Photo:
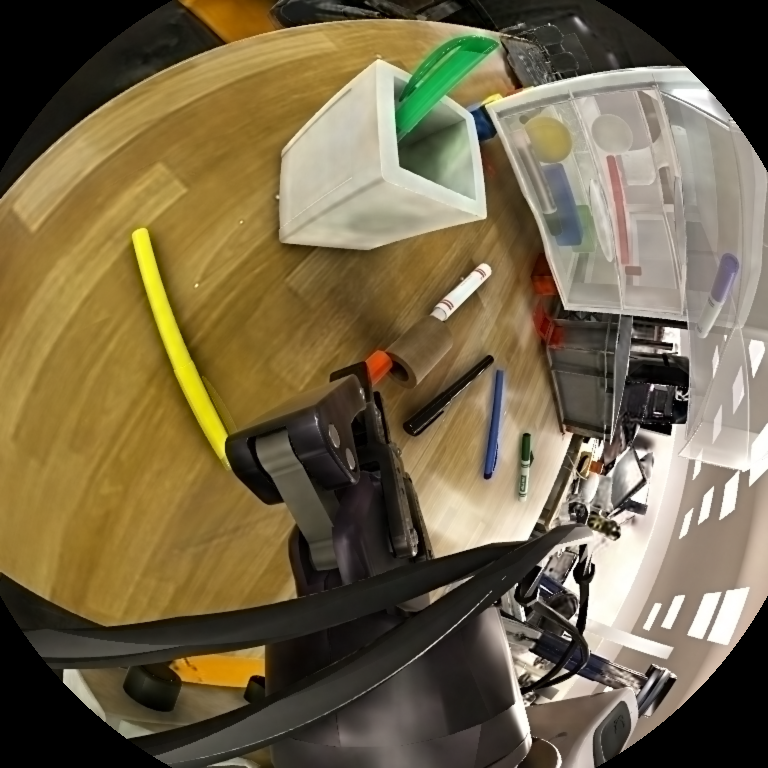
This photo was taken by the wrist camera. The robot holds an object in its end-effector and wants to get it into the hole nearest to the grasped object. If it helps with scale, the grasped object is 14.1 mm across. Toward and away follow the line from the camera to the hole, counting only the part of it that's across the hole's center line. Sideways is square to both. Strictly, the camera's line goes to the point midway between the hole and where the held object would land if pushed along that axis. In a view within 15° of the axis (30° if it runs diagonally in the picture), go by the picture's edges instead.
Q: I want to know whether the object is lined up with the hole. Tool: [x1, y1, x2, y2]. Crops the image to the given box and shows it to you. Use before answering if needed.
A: [350, 310, 450, 410]
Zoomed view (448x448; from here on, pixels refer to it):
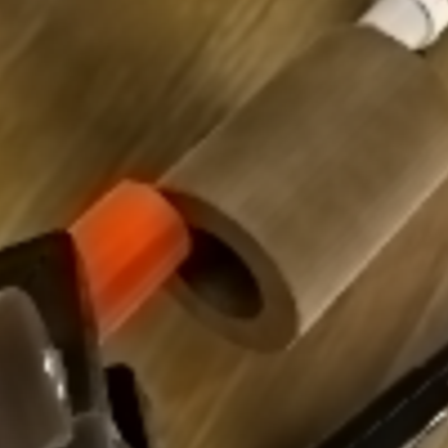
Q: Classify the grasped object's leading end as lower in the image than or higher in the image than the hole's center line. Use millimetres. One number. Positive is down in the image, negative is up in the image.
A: -11.4
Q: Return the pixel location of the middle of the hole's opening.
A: (214, 273)
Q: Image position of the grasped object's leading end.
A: (153, 220)
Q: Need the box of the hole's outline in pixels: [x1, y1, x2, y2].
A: [167, 225, 263, 320]
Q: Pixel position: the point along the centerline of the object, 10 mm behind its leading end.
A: (106, 263)
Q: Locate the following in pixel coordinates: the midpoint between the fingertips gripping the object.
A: (33, 356)
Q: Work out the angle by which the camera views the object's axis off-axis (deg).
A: 62°
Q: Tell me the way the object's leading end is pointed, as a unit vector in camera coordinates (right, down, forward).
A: [0.64, -0.64, 0.42]
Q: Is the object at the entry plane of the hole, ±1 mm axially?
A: Yes
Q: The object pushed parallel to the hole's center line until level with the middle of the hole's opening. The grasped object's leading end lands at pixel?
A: (154, 219)
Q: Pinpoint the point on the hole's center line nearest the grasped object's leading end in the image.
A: (213, 274)
